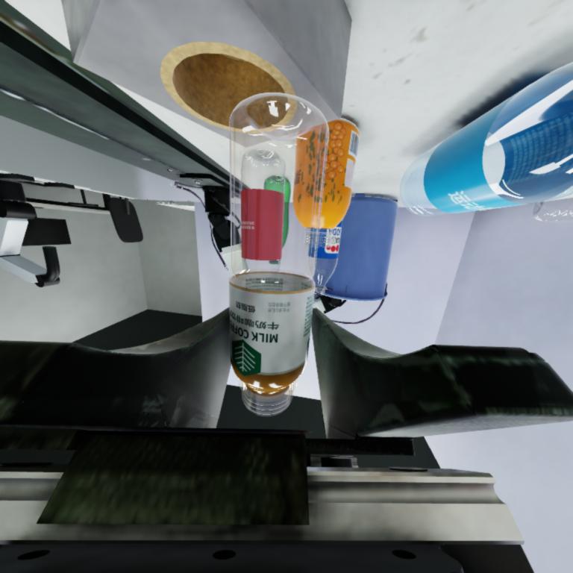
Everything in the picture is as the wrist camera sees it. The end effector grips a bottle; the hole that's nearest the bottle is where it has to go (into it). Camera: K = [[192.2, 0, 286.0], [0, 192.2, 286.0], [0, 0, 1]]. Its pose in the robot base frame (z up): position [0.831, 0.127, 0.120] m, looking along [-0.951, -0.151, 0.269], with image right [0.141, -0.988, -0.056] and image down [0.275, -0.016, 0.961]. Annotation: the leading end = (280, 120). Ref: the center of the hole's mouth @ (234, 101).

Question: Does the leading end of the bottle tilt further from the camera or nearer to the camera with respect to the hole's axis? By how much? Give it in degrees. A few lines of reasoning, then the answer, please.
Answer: If it were straight, the bottle would be seen about 65° from end-on
It's seen about 64° from end-on
Its tail end leans 65 - 64 = 1° nearer to the camera, so its leading end points further from the camera
Answer: further, 1 degree
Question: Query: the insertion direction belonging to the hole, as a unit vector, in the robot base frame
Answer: [0.00, 0.00, -1.00]
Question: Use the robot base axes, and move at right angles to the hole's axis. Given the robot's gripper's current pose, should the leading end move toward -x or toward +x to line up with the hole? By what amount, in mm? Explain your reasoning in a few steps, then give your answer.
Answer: Move to the right ≈ -23.2 mm, along [-0.01, -1.00, 0.00]
Move further from the camera ≈ 6.4 mm, along [-1.00, 0.01, 0.00]
x: -23.2 × -0.01 + 6.4 × -1.0 = -6.2 mm
Answer: -x, 6.2 mm
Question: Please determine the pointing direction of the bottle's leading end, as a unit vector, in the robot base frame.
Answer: [-0.01, -0.01, -1.00]
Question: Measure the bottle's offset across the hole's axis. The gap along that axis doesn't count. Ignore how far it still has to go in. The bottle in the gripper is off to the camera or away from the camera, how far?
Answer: To the camera, 6.4 mm.
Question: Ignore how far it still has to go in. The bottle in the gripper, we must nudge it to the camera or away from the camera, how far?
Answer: Away from the camera, 6.4 mm.
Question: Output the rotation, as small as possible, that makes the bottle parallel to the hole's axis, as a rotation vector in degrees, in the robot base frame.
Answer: [1, -1, 0]
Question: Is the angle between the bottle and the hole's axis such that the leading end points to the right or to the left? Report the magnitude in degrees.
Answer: right, 1 degree
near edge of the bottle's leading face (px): (287, 89)
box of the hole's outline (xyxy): [172, 53, 288, 129]
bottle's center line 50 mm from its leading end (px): (275, 222)
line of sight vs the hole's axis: 63 degrees
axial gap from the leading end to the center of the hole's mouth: 8.0 mm
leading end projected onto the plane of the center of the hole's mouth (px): (281, 101)
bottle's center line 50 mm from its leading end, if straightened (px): (276, 223)
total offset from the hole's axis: 24.1 mm
